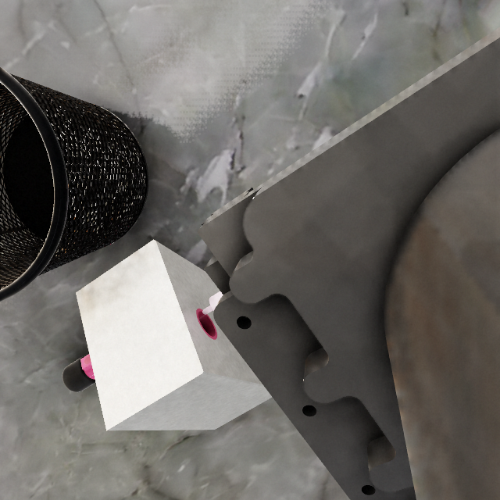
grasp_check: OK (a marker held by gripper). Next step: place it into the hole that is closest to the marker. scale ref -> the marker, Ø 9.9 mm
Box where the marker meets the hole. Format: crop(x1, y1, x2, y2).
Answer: crop(150, 260, 250, 360)
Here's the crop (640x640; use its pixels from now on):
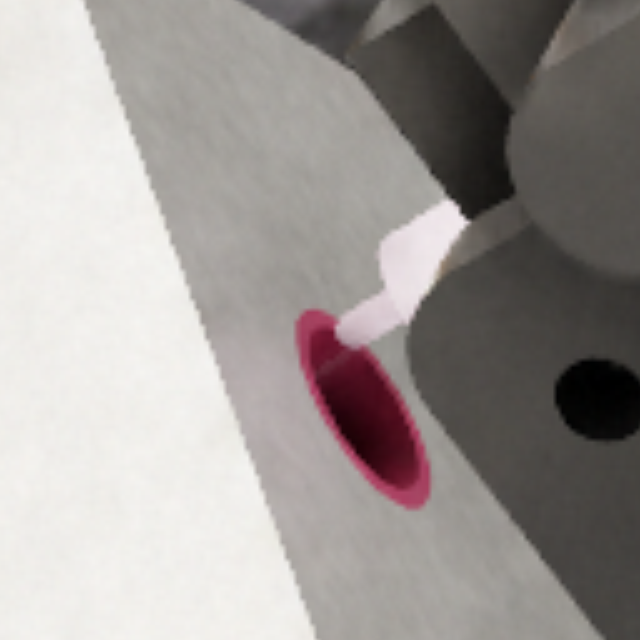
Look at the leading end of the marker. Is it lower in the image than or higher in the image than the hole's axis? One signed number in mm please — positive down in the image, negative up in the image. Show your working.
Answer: Leading end at [340, 338], hole at [364, 407]
Gap along the axis ≈ 1.2 mm
Pushed straight in, it lands at [324, 348]
Its miss has a component of 71.6 px up in the image
Scale that way ≈ 15.99 px/mm
Offset = 71.6 / 15.99 = 4.5 mm
So: -4.5
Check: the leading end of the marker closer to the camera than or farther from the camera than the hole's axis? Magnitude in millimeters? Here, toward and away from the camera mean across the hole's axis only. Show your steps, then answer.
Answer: Leading end at [340, 338], hole at [364, 407]
Gap along the axis ≈ 1.2 mm
Pushed straight in, it lands at [324, 348]
Its miss has a component of 3.0 px closer to the camera
Scale that way ≈ 5.59 px/mm
Offset = 3.0 / 5.59 = 0.5 mm
So: 0.5 mm closer
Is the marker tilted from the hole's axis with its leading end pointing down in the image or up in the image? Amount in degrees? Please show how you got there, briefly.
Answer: Leading end at [340, 338]
10 mm back along its center line: [467, 261]
If it were straight, that would be at [470, 256]
The difference has a component of 3.3 px down in the image
At about 16.21 px/mm, that's 3.3 / 16.21 = 0.2 mm
Its back end leans asin(0.2 / 10) = 1° that way, so its leading end points up in the image
So: 1° up
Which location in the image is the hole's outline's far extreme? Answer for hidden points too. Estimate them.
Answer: [390, 390]
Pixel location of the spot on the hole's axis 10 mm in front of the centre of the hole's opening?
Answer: [494, 326]
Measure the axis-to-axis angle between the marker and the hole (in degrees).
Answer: 6
